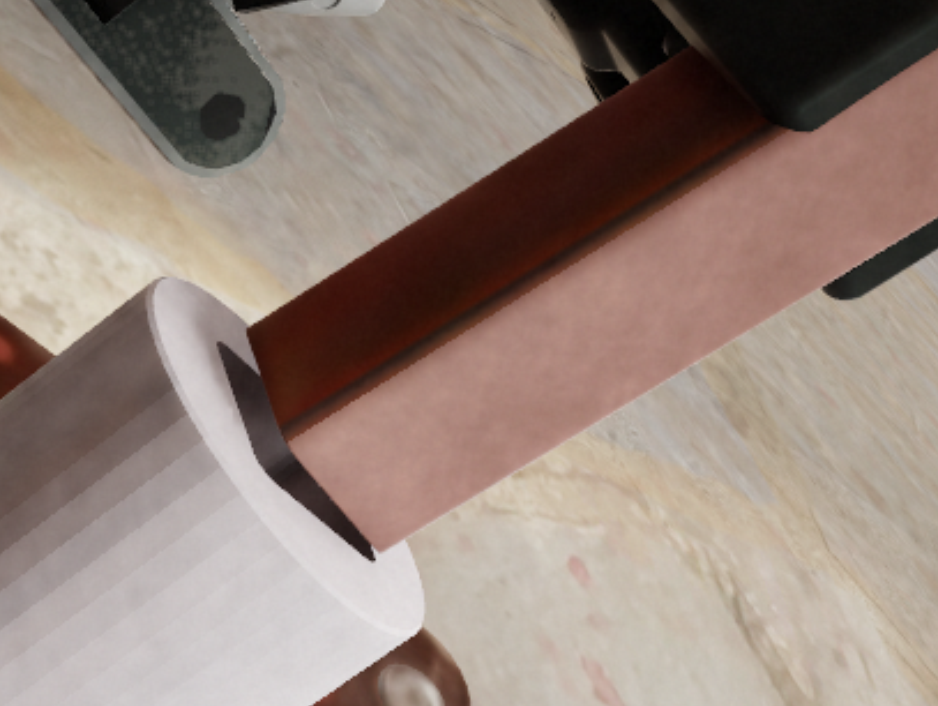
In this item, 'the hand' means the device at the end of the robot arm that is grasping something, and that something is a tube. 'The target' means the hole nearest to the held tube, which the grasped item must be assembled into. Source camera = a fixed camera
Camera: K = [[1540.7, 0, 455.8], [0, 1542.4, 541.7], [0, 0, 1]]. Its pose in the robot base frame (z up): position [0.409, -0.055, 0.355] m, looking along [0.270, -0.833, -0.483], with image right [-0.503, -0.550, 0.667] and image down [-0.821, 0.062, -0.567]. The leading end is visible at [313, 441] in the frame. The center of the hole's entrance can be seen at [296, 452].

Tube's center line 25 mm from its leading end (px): [488, 332]
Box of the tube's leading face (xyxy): [240, 319, 385, 563]
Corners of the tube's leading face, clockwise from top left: [240, 319], [338, 439], [385, 563], [282, 443]
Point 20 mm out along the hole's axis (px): [427, 356]
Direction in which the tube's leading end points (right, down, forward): [-0.85, 0.51, 0.13]
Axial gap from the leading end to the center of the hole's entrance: 2.4 mm
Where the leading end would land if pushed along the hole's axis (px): [297, 452]
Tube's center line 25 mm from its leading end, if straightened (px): [478, 320]

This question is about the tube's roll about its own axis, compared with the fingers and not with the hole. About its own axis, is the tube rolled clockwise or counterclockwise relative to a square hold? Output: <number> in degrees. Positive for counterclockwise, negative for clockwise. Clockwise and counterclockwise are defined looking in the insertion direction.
-8

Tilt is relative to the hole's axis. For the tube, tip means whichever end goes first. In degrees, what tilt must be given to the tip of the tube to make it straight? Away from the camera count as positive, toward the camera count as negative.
+4°

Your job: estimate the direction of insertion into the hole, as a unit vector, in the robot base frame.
[0.00, 0.30, -0.95]

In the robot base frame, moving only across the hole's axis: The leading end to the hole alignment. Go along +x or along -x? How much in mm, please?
0.1 mm +x

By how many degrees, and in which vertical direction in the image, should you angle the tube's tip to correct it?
4° down

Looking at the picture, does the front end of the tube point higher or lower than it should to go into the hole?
higher

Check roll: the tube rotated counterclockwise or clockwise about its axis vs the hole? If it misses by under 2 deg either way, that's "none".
Clockwise

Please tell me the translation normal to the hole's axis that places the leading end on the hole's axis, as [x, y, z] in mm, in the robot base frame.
[0.1, 0.1, 0.0]
